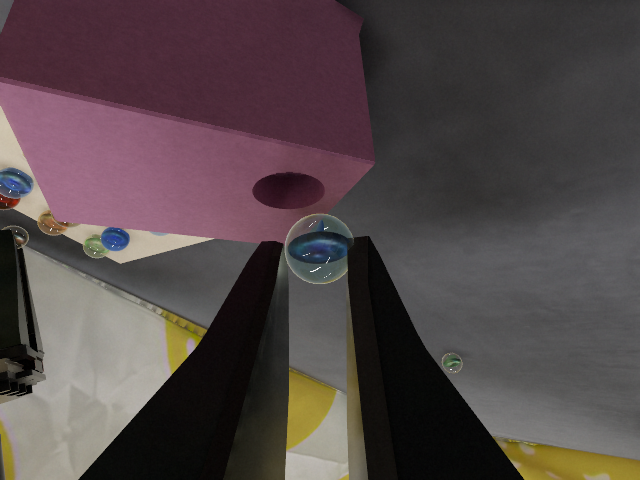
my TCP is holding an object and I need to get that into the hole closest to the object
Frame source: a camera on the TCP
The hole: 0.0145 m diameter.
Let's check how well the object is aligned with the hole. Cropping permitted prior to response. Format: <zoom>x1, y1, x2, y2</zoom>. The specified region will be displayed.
<zoom>230, 110, 460, 340</zoom>
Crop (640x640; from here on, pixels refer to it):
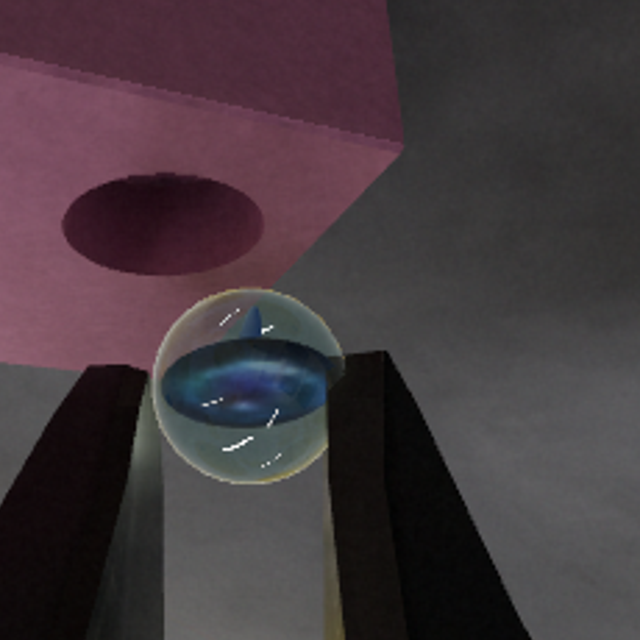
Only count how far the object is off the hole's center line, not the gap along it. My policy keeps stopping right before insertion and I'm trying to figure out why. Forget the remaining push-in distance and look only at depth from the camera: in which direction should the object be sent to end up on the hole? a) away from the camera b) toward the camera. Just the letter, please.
b
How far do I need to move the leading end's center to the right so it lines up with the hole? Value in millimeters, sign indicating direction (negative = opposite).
-5.7
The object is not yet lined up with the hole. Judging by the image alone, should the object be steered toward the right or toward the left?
Toward the left
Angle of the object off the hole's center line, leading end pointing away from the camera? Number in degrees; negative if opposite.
9
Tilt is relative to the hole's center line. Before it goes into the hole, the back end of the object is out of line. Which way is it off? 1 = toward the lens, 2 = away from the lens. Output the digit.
1
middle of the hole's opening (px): x=164, y=229
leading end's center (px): x=244, y=306
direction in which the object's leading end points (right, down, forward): [-0.06, -0.85, 0.53]
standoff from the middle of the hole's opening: 4.4 mm
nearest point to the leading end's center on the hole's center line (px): x=165, y=283
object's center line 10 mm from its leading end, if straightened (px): x=251, y=433
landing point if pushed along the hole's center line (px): x=242, y=254
